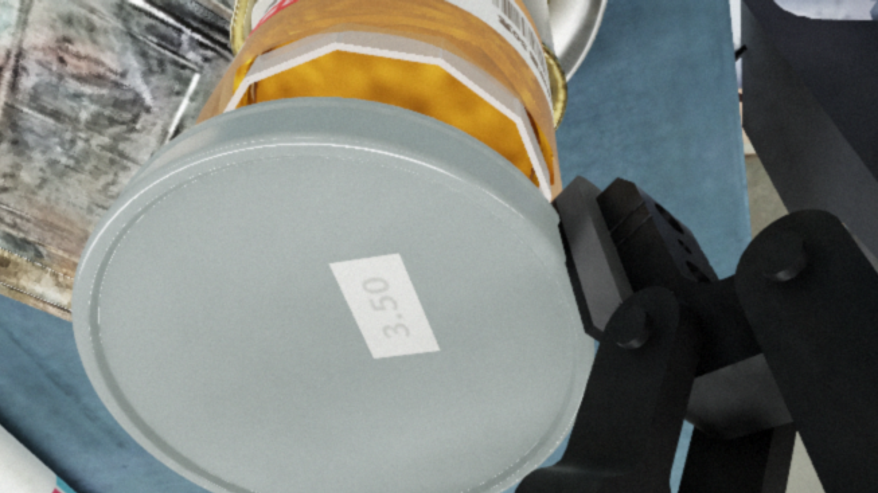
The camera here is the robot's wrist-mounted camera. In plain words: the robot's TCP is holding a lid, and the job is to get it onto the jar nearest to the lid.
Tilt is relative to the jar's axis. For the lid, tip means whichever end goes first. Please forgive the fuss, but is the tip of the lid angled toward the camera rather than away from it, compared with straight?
No
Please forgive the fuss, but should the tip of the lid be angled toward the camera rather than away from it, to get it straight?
Yes
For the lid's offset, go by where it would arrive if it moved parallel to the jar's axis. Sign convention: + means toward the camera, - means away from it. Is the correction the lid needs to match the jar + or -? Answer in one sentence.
The correction is -.
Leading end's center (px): (352, 324)
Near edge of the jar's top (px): (412, 52)
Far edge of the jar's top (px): (354, 327)
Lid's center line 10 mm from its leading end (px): (344, 361)
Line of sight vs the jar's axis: 37 deg
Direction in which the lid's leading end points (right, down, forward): [-0.02, -0.59, 0.81]
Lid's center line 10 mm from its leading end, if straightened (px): (343, 366)
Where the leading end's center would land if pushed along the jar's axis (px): (379, 199)
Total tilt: 6 deg
